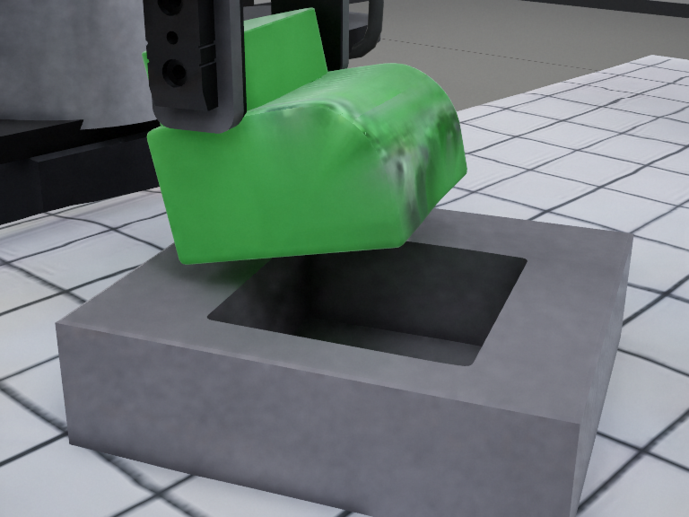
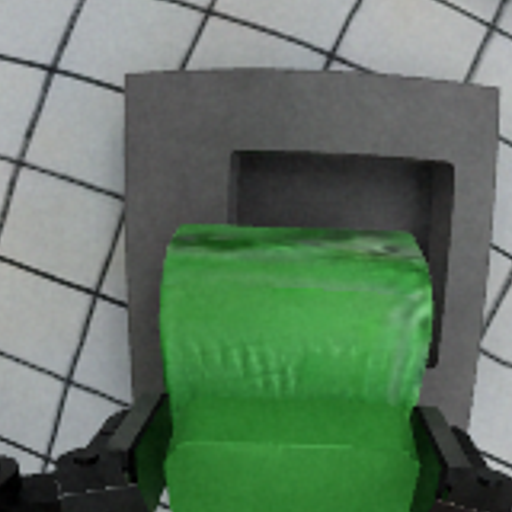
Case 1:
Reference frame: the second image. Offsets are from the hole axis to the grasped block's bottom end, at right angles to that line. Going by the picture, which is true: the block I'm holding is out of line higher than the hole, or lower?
lower
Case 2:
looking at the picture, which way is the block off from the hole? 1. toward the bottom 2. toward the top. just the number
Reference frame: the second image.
1
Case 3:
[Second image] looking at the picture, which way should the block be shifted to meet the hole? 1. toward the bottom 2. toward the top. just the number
2
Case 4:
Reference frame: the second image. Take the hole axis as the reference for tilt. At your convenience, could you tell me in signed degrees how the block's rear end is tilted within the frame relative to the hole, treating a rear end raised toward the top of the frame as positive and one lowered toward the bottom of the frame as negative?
-13.1°
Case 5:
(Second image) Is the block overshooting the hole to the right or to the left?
left
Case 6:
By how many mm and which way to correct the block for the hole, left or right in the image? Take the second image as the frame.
15 mm right
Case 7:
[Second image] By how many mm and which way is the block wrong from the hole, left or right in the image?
15 mm left
